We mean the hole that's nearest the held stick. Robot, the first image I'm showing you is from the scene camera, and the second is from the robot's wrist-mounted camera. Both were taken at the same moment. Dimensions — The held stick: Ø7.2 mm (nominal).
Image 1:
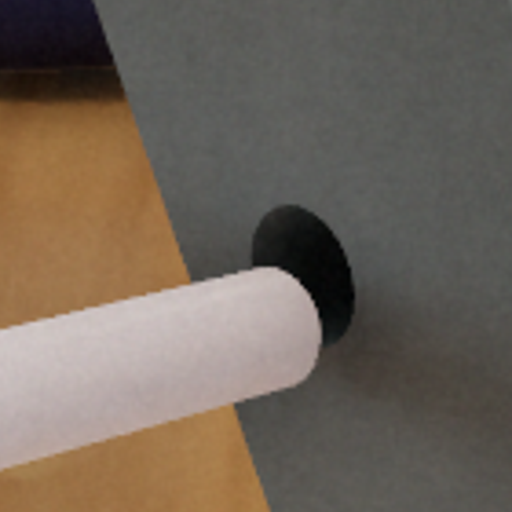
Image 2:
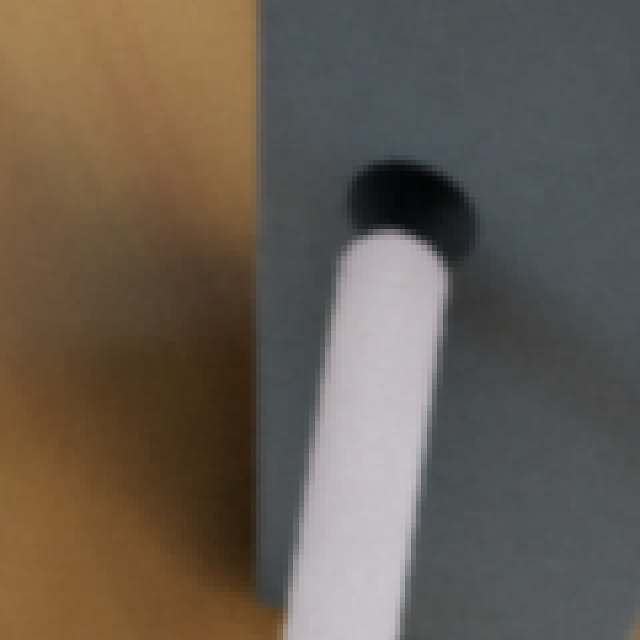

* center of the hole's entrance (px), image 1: [301, 277]
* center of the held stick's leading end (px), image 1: [280, 325]
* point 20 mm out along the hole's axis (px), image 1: [36, 373]
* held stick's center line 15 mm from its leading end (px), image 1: [93, 375]
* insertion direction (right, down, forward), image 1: [0.77, -0.29, 0.58]
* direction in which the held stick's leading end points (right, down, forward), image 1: [0.73, -0.19, 0.66]
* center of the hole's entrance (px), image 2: [412, 216]
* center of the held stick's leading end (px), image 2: [394, 270]
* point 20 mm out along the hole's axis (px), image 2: [339, 493]
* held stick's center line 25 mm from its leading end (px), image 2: [345, 606]
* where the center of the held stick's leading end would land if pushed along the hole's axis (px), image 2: [402, 239]
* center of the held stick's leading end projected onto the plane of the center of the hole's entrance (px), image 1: [308, 315]
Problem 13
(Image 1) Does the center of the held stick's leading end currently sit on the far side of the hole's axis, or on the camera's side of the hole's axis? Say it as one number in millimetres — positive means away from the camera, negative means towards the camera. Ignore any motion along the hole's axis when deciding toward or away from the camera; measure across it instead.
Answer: 1
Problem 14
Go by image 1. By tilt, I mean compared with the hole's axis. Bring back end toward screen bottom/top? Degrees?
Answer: Toward screen bottom, 4.2°
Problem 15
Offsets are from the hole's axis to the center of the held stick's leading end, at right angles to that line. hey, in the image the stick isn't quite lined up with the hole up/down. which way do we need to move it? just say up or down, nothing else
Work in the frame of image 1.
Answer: up
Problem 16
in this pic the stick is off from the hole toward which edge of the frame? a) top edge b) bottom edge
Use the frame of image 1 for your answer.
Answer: b
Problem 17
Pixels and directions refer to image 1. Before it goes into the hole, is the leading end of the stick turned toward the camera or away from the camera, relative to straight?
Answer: away
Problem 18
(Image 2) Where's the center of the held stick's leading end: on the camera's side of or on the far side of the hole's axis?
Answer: far side
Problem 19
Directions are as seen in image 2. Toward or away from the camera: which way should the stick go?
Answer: Toward the camera
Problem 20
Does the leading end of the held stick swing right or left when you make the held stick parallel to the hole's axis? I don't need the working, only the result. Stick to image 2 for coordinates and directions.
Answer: right
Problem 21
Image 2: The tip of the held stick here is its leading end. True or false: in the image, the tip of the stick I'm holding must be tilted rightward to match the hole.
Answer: True
